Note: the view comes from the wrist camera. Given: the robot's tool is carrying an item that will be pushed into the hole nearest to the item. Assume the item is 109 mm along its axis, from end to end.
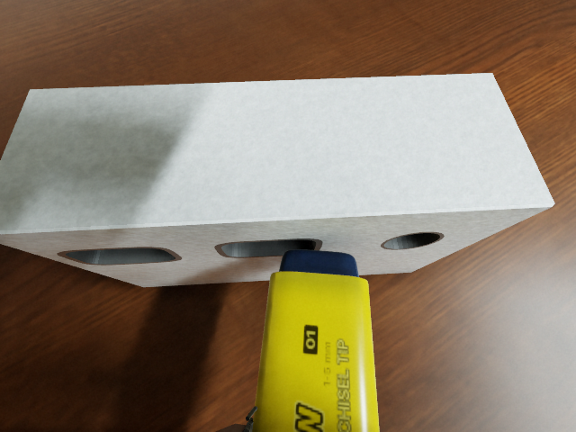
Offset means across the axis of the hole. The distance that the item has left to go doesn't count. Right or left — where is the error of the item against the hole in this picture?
Right
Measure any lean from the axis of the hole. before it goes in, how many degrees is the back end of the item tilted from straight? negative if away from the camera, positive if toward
+9°
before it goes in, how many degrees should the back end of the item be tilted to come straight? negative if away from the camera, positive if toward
-9°
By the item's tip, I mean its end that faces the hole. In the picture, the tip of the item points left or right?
right
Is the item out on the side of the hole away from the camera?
No
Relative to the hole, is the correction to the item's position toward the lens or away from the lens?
Away from the lens
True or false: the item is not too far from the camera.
True
